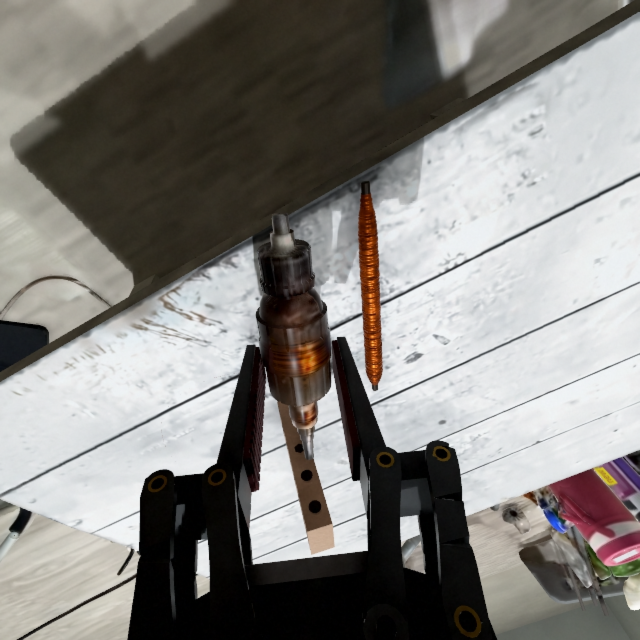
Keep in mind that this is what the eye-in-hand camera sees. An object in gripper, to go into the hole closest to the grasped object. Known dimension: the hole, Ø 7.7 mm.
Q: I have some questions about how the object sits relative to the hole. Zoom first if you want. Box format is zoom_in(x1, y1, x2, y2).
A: zoom_in(280, 420, 380, 520)
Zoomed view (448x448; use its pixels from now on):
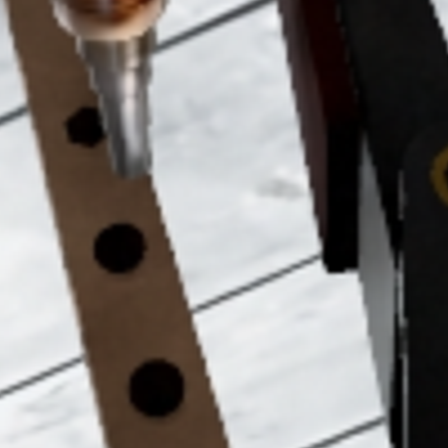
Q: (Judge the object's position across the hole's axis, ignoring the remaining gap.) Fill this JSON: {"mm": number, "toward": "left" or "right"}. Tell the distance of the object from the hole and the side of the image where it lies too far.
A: {"mm": 3.4, "toward": "right"}
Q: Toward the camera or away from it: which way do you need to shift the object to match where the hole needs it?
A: Toward
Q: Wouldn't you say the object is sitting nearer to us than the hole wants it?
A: No
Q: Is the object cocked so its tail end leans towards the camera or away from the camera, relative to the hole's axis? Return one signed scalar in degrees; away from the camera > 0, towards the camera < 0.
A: 6
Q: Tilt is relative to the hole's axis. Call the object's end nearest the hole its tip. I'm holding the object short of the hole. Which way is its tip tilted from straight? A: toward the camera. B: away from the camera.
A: A
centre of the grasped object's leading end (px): (132, 164)
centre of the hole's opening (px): (119, 247)
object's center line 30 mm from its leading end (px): (113, 11)
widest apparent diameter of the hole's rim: 54 px
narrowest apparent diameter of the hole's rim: 49 px
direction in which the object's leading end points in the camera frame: [0.07, 0.86, 0.50]
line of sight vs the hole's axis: 30 degrees
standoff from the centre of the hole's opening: 14.4 mm
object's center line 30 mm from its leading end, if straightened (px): (113, 30)
